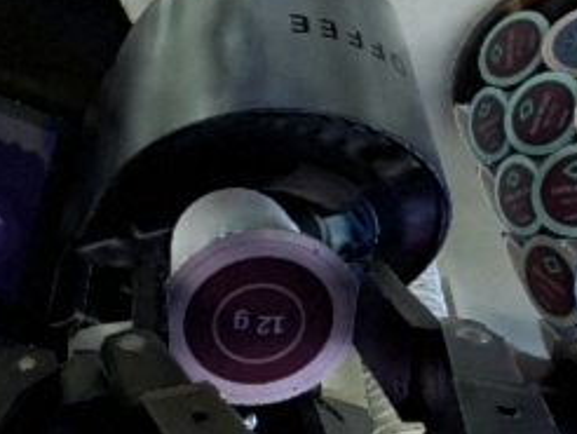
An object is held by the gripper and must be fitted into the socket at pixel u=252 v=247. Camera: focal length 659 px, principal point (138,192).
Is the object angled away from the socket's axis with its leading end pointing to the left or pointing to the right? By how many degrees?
Left, 9°
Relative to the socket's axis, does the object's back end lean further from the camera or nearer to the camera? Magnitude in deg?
Nearer, 26°
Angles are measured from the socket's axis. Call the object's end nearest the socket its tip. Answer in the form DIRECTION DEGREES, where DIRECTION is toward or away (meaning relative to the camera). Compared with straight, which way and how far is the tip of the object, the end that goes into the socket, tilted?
away 26
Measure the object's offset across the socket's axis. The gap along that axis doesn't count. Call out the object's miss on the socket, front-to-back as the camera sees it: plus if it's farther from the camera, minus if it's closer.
-26.8 mm
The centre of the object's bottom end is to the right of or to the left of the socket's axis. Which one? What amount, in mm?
Left, 6.9 mm
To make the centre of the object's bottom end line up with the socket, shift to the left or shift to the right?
Right
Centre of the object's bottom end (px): (231,242)
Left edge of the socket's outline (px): (175,247)
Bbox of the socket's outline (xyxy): [176, 197, 331, 289]
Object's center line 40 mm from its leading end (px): (255,313)
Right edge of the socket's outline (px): (332,247)
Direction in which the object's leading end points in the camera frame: [-0.02, -0.38, 0.93]
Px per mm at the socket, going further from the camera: 1.7
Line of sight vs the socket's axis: 53°
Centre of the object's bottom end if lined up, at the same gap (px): (253,290)
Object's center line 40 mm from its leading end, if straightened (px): (231,361)
